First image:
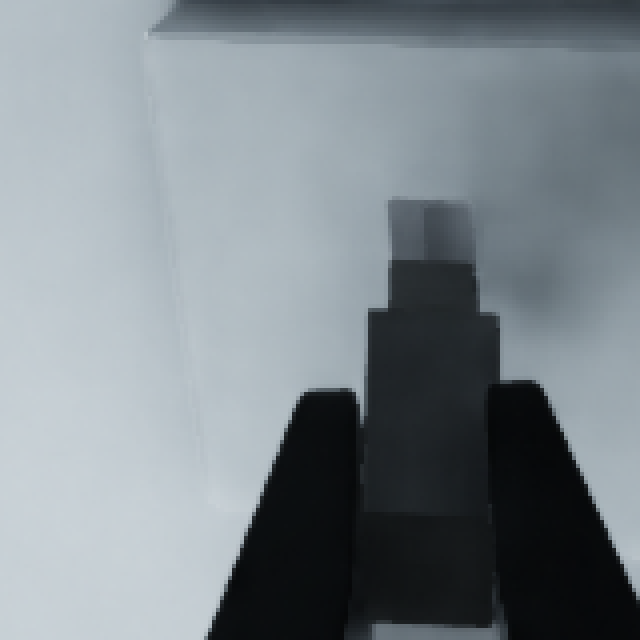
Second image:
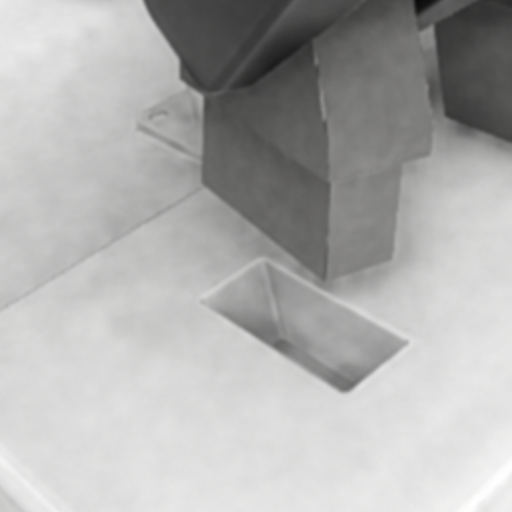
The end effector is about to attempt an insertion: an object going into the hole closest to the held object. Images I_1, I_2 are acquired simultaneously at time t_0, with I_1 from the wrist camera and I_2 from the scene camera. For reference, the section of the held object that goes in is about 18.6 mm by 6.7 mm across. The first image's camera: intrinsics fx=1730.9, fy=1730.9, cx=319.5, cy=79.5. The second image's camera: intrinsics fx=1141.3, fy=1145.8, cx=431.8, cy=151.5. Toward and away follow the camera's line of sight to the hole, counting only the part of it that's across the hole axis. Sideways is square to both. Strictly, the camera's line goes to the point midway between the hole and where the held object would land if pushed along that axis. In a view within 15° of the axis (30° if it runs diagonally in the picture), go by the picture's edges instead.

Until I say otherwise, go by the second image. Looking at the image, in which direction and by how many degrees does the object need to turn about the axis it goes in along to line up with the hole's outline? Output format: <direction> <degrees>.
counterclockwise 7
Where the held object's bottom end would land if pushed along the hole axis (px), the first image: (455, 300)
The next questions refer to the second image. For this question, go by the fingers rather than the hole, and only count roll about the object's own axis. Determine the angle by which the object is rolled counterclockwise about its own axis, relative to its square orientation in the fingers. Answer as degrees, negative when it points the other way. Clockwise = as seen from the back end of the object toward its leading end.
-6
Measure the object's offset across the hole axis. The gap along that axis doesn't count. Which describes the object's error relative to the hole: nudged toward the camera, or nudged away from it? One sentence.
It's nudged away from the camera.
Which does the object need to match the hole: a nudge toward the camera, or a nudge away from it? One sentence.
It needs a nudge toward the camera.
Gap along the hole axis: 10 mm
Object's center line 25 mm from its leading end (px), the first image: (428, 564)
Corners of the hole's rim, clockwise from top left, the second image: (197, 299), (261, 255), (410, 340), (345, 393)
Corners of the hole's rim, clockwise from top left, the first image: (386, 198), (472, 202), (486, 401), (404, 393)
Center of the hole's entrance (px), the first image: (437, 301)
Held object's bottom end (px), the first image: (427, 357)
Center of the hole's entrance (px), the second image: (300, 319)
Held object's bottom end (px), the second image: (293, 219)
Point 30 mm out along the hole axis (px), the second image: (227, 6)
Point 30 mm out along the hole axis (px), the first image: (334, 503)
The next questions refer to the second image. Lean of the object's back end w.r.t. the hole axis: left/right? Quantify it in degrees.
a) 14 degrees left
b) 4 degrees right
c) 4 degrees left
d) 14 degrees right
d
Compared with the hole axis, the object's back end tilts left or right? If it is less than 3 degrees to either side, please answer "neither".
Right
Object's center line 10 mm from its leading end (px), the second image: (300, 109)
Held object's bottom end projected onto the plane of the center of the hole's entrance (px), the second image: (312, 308)
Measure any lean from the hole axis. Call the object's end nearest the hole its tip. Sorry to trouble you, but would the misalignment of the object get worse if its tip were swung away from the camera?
No
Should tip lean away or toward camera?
away
